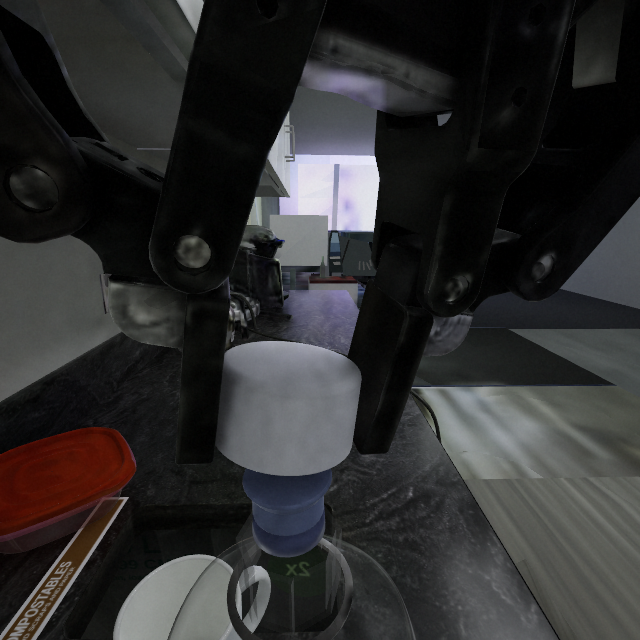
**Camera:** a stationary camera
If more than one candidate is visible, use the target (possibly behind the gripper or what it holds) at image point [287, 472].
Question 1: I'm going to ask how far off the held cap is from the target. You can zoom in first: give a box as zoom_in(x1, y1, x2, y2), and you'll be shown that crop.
zoom_in(120, 300, 370, 550)
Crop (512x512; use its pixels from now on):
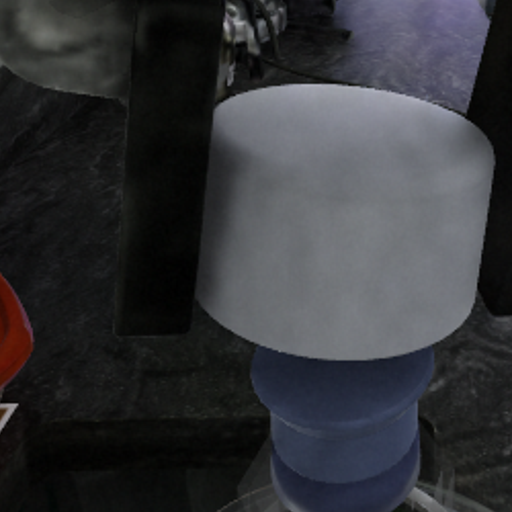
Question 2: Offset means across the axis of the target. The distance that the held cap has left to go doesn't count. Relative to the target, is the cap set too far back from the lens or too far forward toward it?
Too far back from the lens, 2.2 mm.
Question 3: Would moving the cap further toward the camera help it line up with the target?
Yes
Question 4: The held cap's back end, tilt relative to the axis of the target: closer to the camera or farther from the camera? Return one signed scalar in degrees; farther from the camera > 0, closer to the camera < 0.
2
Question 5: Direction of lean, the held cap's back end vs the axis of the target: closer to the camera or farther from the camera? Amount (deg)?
Farther, 2 degrees
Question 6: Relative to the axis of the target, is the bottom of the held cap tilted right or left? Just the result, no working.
Left
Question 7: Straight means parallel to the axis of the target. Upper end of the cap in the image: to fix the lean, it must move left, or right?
left
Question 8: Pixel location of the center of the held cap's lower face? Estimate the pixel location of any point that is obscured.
(335, 271)
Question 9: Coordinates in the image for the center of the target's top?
(343, 352)
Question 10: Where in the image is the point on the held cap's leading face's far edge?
(334, 209)
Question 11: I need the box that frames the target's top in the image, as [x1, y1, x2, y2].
[249, 298, 434, 421]
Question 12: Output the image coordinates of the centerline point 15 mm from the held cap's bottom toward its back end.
(350, 147)
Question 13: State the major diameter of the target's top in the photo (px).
185 px
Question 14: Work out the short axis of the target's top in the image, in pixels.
123 px
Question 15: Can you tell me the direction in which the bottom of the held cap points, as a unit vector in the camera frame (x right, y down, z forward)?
[-0.13, 0.97, 0.20]
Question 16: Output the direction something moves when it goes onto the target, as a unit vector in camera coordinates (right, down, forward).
[-0.01, 0.97, 0.26]
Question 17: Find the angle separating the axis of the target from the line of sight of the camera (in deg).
52 degrees
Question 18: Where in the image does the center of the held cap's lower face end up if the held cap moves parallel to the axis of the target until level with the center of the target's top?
(336, 340)
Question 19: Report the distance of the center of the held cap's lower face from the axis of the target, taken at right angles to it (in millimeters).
2.3 mm
